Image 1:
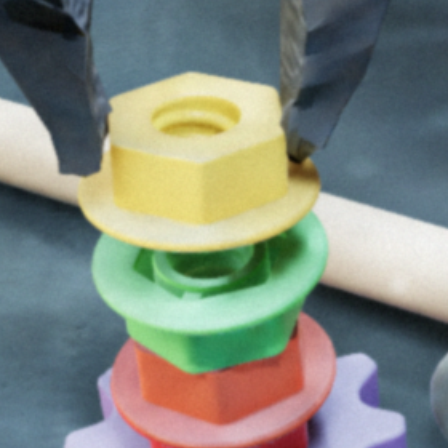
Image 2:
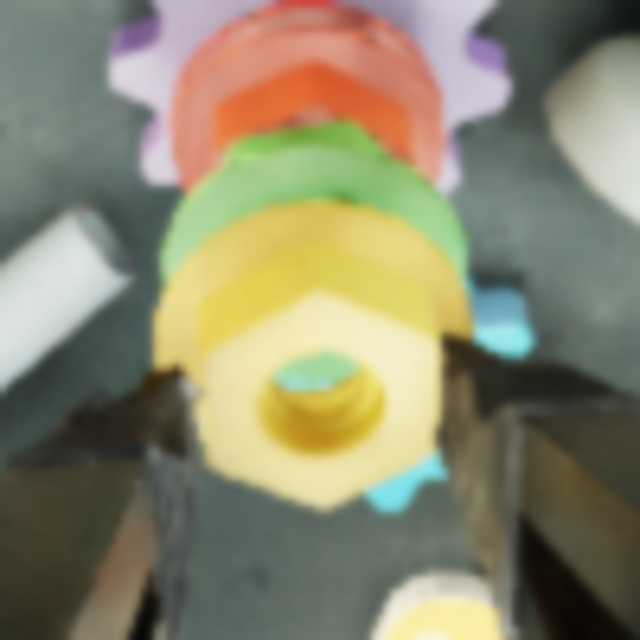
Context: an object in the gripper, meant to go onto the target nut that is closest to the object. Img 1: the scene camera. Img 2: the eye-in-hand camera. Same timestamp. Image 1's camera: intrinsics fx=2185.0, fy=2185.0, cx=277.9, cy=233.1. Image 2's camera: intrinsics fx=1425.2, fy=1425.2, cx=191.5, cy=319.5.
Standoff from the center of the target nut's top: 11 mm
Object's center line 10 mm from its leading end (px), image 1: (196, 130)
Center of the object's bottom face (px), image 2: (311, 339)
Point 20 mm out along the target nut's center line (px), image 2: (316, 395)
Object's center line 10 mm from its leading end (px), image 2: (319, 392)
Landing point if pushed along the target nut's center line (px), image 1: (207, 251)
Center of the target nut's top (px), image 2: (313, 275)
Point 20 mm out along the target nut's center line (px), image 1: (194, 138)
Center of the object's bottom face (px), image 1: (199, 192)
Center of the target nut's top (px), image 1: (209, 249)

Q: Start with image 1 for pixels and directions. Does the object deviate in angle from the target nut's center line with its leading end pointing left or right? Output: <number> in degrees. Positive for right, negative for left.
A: -4

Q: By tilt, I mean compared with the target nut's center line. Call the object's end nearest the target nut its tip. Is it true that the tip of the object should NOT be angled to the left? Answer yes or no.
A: yes
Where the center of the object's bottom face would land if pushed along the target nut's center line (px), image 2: (310, 277)

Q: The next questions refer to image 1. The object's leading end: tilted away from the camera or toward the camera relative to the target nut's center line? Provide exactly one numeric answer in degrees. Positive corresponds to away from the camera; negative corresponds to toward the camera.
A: -8

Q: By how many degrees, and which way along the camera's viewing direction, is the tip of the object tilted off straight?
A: 8° toward the camera

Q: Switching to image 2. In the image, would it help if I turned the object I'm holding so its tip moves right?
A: Yes
